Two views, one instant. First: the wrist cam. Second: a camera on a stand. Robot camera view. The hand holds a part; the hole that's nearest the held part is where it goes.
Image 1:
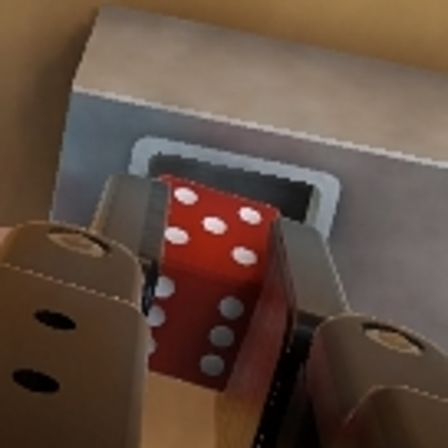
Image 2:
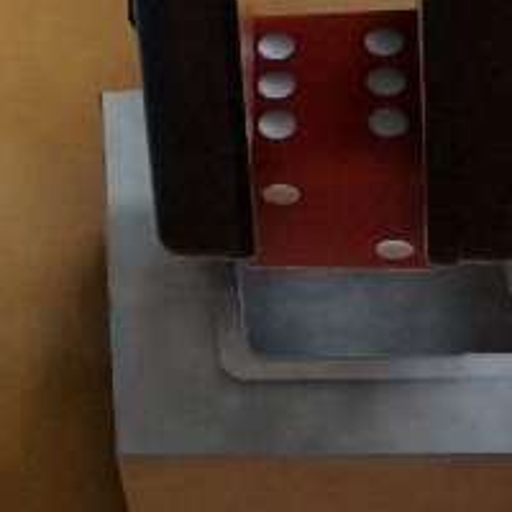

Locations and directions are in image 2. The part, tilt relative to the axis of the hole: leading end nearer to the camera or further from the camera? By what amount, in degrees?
3° nearer
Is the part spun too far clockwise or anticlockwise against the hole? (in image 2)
clockwise
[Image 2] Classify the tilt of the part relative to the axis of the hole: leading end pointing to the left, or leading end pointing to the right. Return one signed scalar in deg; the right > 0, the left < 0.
2
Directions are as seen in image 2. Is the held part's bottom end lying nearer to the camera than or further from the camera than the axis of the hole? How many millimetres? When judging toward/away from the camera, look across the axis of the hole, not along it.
2 mm further
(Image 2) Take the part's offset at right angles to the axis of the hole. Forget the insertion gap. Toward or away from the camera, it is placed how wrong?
Too far away from the camera
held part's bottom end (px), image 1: (204, 240)
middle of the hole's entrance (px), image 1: (220, 240)
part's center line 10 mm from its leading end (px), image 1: (193, 294)
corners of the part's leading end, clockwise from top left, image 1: (158, 167), (284, 206), (248, 311), (126, 274)
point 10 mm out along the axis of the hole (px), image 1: (212, 297)
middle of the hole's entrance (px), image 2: (371, 238)
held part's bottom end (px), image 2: (340, 195)
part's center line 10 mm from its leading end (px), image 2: (334, 124)
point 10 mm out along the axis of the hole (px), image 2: (371, 175)
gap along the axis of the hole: 3 mm
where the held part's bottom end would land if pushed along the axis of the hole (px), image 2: (340, 216)
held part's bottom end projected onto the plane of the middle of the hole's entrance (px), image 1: (206, 222)
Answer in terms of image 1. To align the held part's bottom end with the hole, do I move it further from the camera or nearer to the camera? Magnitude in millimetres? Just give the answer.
2 mm further
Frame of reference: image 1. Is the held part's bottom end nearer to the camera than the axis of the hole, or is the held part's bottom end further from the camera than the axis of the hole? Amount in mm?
2 mm nearer
